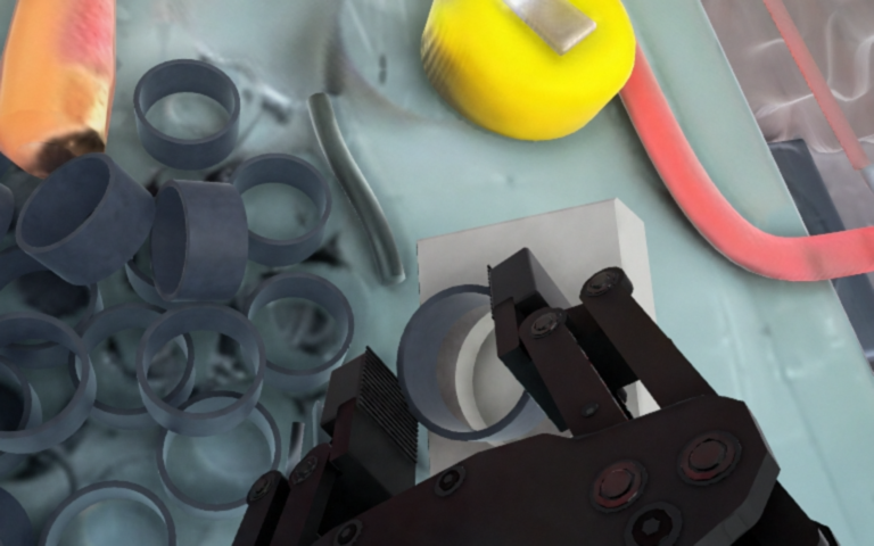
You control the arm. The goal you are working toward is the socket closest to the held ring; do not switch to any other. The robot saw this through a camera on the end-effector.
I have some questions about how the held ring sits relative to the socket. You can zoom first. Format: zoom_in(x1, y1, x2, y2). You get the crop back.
zoom_in(360, 200, 680, 520)
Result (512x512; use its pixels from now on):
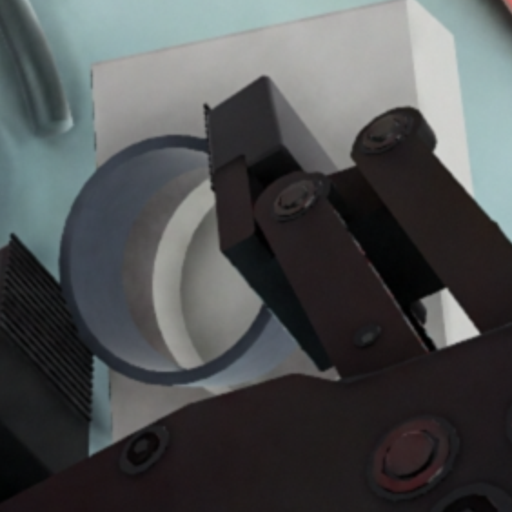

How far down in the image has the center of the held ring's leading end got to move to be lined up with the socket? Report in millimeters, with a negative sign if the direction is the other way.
0

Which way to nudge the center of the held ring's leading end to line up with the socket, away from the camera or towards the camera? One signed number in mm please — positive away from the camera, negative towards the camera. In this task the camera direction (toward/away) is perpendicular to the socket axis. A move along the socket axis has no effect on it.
-3

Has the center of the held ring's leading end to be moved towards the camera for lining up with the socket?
yes

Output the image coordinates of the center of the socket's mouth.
x=261, y=281

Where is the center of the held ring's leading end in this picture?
x=214, y=268

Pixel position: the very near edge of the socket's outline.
x=377, y=307

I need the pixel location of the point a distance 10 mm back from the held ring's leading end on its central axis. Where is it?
x=182, y=261

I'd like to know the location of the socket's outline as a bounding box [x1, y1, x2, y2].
[153, 160, 379, 405]

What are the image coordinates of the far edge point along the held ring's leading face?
x=114, y=245

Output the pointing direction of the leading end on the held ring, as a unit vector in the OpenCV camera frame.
[0.45, 0.18, 0.87]

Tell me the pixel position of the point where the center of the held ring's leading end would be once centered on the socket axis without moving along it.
x=235, y=275

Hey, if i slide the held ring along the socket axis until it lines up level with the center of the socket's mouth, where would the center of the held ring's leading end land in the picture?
x=240, y=274
